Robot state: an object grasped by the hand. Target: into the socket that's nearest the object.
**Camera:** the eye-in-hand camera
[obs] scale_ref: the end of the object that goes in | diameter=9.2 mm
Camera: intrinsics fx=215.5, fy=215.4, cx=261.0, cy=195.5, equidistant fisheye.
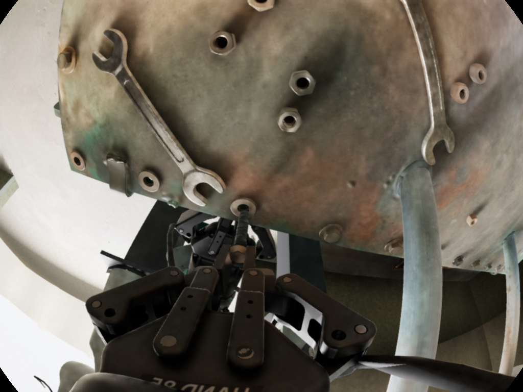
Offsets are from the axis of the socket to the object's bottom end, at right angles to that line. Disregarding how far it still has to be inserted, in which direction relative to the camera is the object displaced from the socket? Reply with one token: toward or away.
away
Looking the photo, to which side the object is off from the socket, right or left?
Right
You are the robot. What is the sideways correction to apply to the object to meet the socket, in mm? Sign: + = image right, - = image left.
-1.8 mm
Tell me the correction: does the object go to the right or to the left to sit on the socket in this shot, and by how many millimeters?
To the left, 1.8 millimeters
